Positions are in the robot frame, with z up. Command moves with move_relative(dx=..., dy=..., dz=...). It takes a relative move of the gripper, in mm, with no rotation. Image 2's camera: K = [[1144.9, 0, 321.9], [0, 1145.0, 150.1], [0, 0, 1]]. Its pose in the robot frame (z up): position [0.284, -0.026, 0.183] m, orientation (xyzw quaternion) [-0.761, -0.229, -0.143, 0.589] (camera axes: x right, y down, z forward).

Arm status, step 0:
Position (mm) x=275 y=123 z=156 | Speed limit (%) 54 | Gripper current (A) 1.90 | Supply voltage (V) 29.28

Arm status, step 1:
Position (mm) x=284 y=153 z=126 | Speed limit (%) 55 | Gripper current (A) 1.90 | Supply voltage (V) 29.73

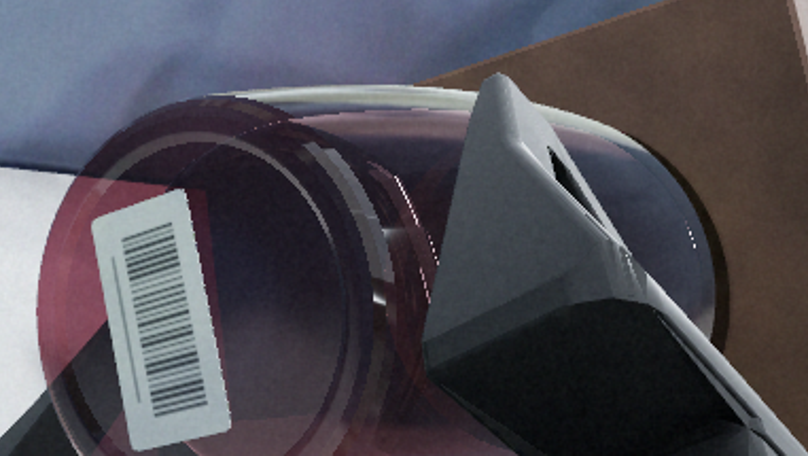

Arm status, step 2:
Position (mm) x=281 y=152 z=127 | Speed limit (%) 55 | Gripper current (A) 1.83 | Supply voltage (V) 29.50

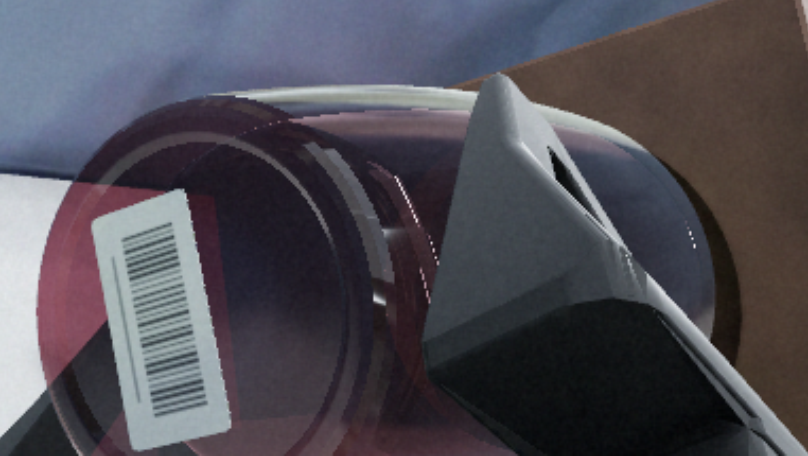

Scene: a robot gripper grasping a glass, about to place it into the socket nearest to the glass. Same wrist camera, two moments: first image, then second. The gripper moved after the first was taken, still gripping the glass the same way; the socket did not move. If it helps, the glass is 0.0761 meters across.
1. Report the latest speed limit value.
55%

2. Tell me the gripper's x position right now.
281 mm
